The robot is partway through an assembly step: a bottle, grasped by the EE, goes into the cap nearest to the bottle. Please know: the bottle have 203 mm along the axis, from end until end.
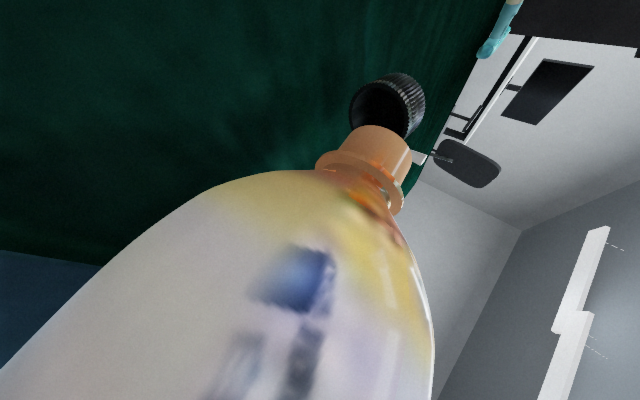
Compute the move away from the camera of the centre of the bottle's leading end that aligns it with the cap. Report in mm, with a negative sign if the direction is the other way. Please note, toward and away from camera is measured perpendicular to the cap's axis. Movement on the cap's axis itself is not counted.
7.2
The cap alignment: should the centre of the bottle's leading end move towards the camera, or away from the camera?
away
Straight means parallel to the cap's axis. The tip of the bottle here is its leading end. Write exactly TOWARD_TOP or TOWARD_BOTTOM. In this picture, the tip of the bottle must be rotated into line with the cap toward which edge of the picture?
TOWARD_BOTTOM
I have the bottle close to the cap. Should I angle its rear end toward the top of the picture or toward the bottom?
Top
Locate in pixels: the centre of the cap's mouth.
(375, 120)
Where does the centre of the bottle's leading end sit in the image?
(376, 154)
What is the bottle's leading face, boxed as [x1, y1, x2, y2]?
[346, 125, 412, 178]
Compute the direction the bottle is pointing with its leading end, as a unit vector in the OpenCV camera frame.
[0.54, -0.76, 0.37]
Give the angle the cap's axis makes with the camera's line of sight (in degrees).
38.0 deg
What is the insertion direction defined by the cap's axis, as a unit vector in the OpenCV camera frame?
[0.68, -0.59, 0.43]
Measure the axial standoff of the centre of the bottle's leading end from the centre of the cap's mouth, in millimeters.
19.7 mm
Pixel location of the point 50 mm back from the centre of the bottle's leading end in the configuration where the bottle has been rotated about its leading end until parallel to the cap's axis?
(266, 251)
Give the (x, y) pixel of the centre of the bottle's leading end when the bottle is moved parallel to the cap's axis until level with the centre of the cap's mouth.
(402, 131)
